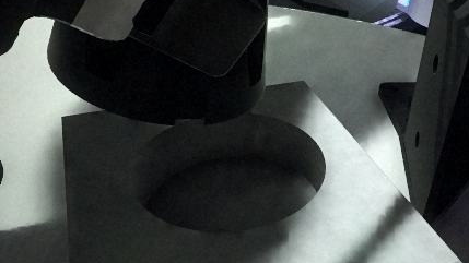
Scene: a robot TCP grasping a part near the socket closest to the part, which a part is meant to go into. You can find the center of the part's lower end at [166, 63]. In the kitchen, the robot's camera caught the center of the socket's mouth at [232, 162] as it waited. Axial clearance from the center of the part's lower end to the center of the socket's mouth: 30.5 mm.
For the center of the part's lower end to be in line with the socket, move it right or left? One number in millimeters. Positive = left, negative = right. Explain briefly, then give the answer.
Bottom at [166, 63], socket at [232, 162]
Gap along the axis ≈ 30.5 mm
Pushed straight in, it lands at [178, 141]
Its miss has a component of 51.6 px left
Scale that way ≈ 3.01 px/mm
Offset = 51.6 / 3.01 = 17.1 mm
Answer: -17.1
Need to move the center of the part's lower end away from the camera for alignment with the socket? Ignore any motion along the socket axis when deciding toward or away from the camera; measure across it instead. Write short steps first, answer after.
Bottom at [166, 63], socket at [232, 162]
Gap along the axis ≈ 30.5 mm
Pushed straight in, it lands at [178, 141]
Its miss has a component of 26.5 px away from the camera
Scale that way ≈ 1.72 px/mm
Offset = 26.5 / 1.72 = 15.4 mm
Answer: No
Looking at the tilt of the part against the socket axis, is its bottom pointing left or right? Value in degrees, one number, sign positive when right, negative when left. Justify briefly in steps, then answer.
Bottom at [166, 63]
10 mm back along its center line: [170, 35]
If it were straight, that would be at [162, 33]
The difference has a component of 8.0 px right
At about 3.55 px/mm, that's 8.0 / 3.55 = 2.3 mm
Its rear end leans asin(2.3 / 10) = 13° that way, so its bottom points left
Answer: -13
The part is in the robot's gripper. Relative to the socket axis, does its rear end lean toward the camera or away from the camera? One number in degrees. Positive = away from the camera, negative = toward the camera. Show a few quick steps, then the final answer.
Bottom at [166, 63]
10 mm back along its center line: [170, 35]
If it were straight, that would be at [162, 33]
The difference has a component of 1.2 px toward the camera
At about 1.32 px/mm, that's 1.2 / 1.32 = 0.9 mm
Its rear end leans asin(0.9 / 10) = 5° that way, so its bottom points away from the camera
Answer: -5
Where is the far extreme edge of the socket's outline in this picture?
[223, 113]
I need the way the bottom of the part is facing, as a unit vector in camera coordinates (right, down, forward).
[-0.35, 0.75, 0.57]
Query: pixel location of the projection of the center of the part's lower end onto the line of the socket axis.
[227, 83]
